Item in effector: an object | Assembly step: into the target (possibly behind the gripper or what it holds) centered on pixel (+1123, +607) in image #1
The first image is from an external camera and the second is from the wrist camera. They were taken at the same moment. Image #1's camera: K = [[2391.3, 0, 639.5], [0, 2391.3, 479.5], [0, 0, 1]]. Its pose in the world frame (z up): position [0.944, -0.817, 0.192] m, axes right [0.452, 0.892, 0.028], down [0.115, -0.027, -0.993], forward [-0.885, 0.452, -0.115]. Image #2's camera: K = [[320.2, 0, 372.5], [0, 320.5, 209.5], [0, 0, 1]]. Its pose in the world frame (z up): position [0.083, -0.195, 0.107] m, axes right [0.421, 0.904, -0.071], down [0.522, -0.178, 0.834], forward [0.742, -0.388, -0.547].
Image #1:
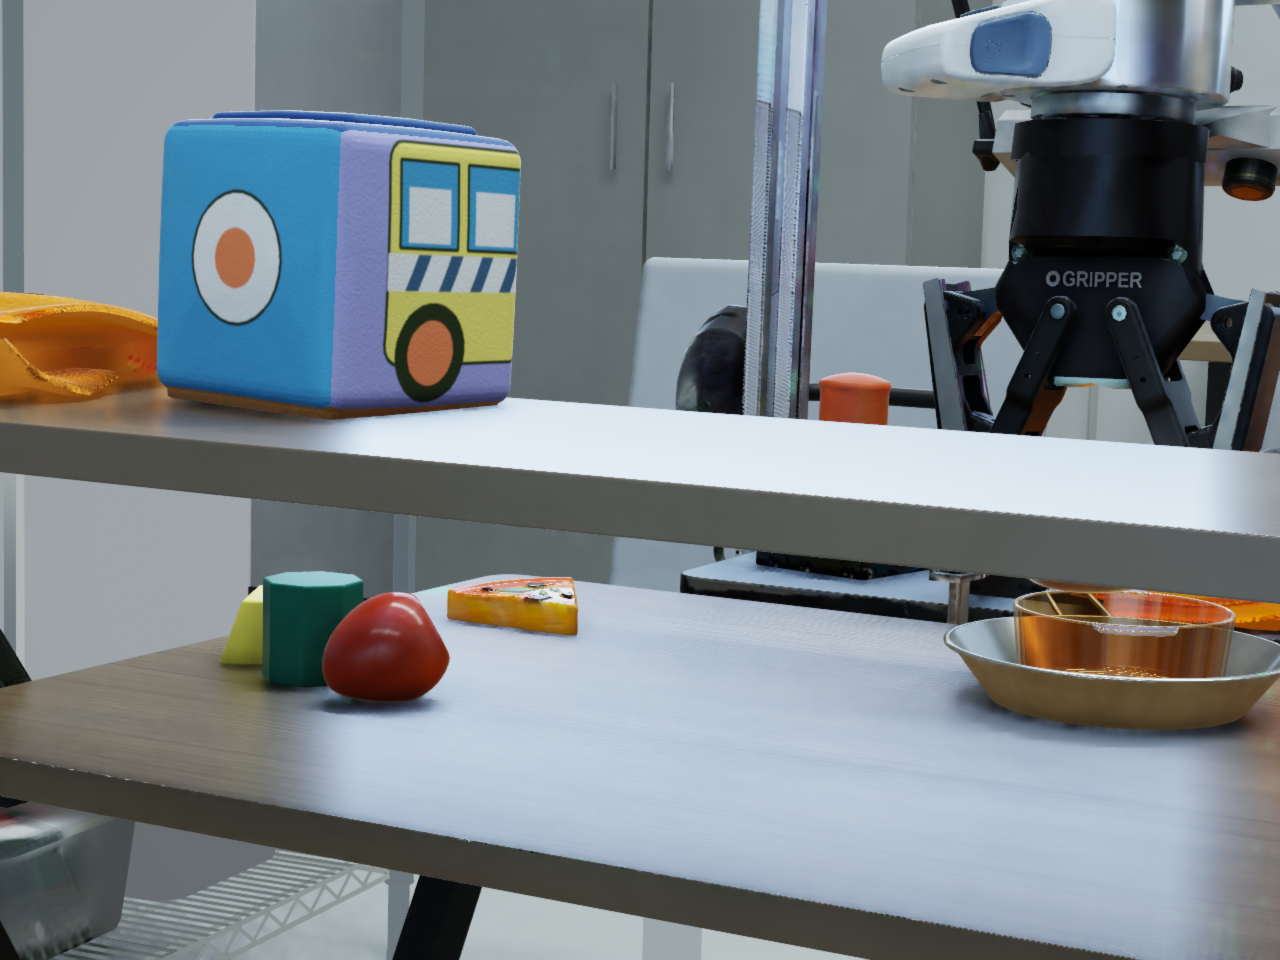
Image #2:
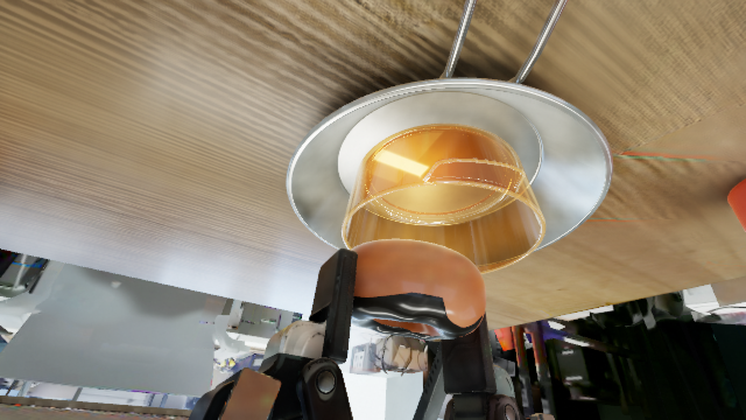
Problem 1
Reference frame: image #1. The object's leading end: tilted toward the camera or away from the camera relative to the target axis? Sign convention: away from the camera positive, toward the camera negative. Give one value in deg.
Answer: 7
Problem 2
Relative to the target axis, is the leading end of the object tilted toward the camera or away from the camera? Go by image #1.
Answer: away
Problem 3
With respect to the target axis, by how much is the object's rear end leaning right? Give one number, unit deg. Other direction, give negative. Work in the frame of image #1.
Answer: -1
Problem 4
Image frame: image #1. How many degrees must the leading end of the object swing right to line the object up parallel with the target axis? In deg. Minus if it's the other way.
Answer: -1
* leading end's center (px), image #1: (1089, 580)
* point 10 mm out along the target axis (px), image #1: (1124, 582)
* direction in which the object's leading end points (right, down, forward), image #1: [0.02, 0.97, 0.23]
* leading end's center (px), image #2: (408, 257)
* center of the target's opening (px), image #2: (438, 242)
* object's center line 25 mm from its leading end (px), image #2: (403, 320)
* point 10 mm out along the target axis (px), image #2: (439, 263)
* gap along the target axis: 10.0 mm
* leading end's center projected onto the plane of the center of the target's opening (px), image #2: (408, 236)
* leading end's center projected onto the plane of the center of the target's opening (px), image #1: (1088, 605)
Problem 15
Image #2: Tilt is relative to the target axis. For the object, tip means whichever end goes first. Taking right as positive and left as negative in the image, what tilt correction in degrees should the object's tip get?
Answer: -4°
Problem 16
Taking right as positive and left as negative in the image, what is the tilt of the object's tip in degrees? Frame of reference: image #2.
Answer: 4°
